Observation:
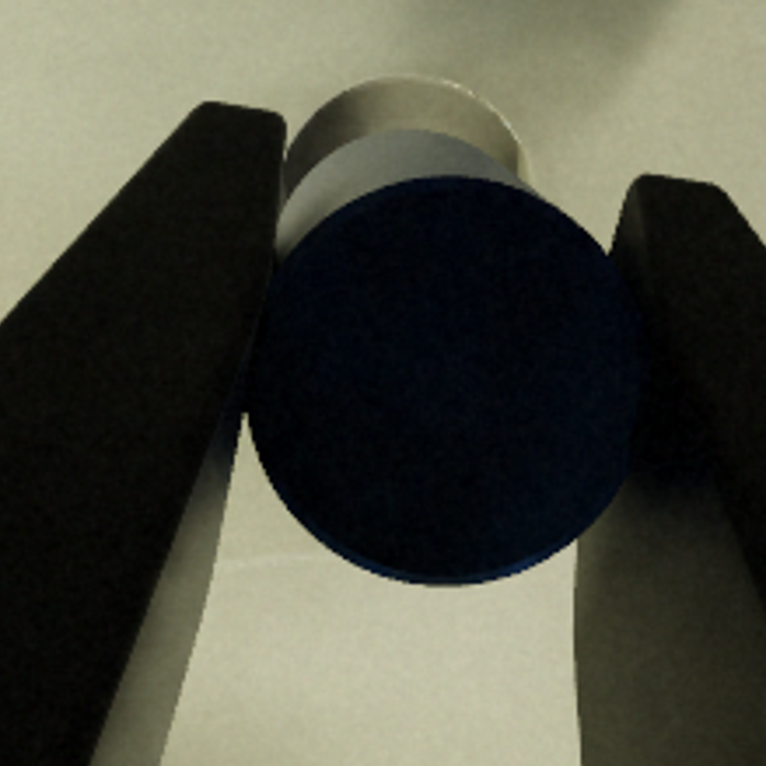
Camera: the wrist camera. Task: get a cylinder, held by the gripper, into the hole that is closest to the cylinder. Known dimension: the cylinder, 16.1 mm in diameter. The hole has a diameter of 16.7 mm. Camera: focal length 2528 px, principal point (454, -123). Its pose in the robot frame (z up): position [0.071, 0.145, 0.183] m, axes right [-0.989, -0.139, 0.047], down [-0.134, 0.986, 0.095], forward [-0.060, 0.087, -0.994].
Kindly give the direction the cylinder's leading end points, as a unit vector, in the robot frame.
[-0.02, 0.15, -0.99]

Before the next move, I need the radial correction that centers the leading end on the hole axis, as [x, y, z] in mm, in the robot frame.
[-0.4, 0.1, 0.0]

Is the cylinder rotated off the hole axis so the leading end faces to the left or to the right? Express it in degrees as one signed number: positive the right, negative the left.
-0.2

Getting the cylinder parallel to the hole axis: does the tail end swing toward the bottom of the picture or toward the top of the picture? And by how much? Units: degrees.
Down, 8.9°

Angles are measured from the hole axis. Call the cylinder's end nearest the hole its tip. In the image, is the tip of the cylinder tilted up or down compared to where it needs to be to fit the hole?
down
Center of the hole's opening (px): (405, 203)
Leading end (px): (408, 266)
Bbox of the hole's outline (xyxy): [277, 77, 532, 327]
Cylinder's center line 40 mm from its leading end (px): (438, 352)
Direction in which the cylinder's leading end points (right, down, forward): [-0.05, 0.06, 1.00]
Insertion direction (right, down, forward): [-0.05, -0.09, 0.99]

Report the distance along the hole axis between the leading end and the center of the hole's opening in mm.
Unclear from nearly end-on: about 8 to 26 mm. A look from the side would settle it.
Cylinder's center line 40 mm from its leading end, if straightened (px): (435, 496)
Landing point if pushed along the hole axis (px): (400, 200)
